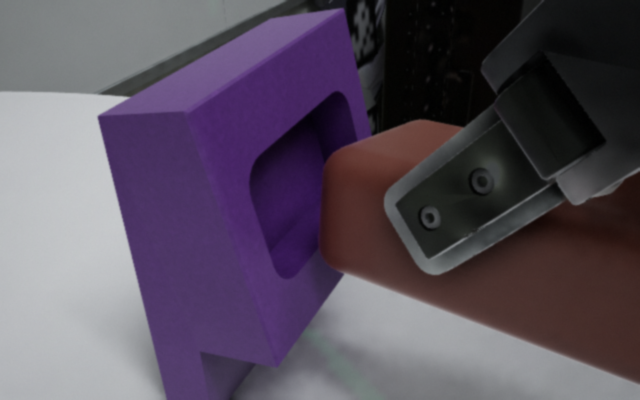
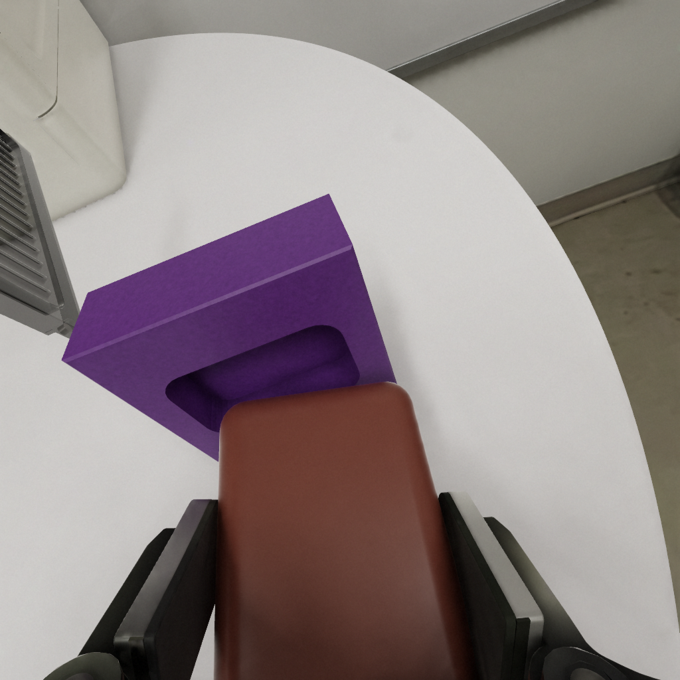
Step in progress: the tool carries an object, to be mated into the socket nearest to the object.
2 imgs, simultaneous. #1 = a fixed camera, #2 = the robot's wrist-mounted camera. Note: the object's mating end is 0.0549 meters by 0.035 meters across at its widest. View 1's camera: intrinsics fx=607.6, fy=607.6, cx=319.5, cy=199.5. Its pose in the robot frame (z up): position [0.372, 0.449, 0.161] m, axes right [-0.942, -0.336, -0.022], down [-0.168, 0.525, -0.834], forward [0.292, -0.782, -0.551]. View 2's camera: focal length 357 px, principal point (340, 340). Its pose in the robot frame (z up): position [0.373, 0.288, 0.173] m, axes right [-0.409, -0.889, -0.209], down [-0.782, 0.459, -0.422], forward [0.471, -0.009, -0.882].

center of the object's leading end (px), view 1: (362, 184)
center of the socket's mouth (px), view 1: (315, 179)
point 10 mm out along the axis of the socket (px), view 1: (346, 180)
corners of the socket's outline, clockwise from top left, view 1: (241, 170), (344, 82), (368, 186), (282, 292)
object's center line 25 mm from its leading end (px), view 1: (440, 206)
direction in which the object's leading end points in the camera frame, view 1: [-0.82, -0.26, 0.52]
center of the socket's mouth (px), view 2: (269, 385)
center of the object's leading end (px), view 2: (317, 404)
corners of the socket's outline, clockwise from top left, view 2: (152, 387), (334, 317), (364, 384), (219, 437)
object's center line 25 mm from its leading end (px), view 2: (327, 487)
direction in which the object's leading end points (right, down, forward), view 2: [-0.15, -0.85, 0.50]
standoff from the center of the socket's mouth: 0.8 cm
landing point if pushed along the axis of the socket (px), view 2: (313, 385)
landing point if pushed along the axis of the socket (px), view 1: (340, 183)
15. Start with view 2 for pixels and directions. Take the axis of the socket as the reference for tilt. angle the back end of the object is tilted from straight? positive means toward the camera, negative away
-12.3°
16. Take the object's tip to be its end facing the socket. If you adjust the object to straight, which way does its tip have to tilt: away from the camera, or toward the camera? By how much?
Away from the camera, 12.3 degrees
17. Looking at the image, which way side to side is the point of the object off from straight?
Right
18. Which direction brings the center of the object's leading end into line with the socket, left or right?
left
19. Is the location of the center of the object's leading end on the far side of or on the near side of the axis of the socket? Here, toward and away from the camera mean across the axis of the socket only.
far side
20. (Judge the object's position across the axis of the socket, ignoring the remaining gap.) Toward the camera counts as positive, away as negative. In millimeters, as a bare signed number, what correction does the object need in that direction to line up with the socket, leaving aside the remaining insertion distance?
4
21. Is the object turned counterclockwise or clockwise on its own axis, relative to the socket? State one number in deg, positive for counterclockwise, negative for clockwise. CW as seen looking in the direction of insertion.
-14.0
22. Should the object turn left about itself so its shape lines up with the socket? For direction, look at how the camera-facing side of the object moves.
yes
